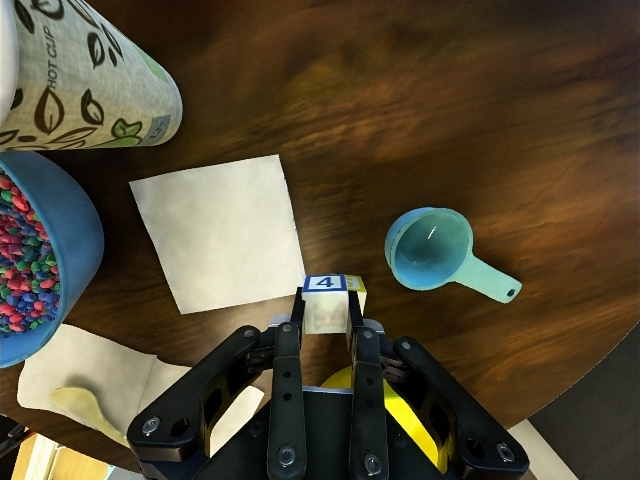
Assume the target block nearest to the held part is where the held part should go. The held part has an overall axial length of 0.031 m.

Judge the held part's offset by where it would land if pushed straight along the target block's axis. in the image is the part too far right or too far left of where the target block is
too far left
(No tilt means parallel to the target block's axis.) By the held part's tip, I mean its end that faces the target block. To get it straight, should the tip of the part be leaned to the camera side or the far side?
Lean it 5° to the camera side.
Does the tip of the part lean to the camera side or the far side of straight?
It leans to the far side, by 5°.
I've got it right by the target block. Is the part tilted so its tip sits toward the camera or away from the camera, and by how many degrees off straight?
Tip away from the camera, 5°
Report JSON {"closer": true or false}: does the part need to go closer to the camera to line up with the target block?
{"closer": false}
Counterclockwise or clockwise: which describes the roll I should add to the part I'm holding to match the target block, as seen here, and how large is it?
Clockwise, 10°.
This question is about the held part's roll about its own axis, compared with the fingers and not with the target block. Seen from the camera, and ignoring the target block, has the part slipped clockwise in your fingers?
No
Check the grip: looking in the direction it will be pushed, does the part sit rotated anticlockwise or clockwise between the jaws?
It sits rotated anticlockwise between the jaws.
